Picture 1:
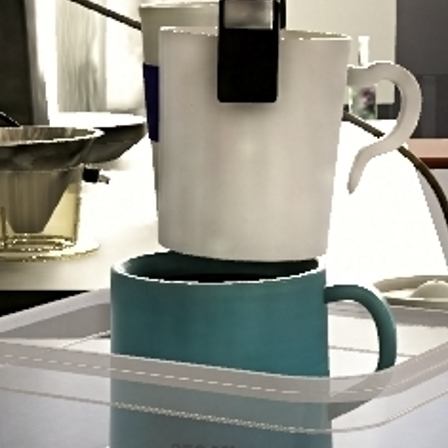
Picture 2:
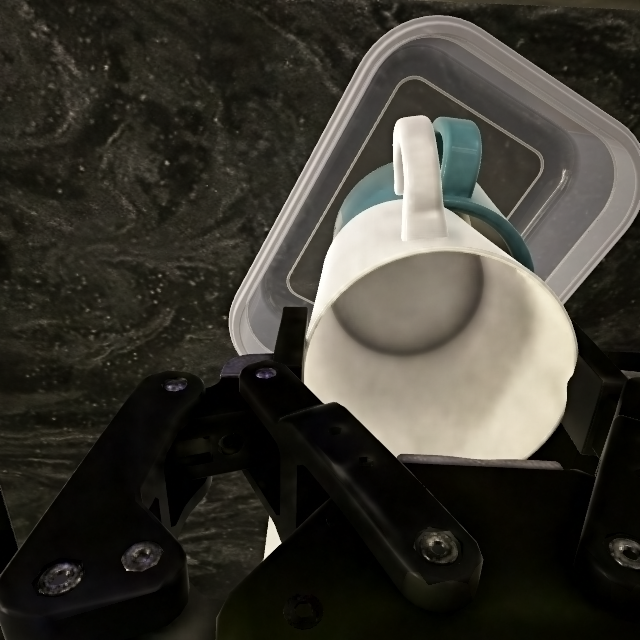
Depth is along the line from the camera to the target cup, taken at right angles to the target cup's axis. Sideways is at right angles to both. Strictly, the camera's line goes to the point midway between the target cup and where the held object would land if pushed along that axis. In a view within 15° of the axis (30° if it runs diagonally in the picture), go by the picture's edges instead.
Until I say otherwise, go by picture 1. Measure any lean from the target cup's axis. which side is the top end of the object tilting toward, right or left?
right

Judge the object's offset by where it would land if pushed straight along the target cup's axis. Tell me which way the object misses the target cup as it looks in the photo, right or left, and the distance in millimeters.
Right, 9 millimeters

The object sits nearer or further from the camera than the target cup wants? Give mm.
Further, 14 mm.

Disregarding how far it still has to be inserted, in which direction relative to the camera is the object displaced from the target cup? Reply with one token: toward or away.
away
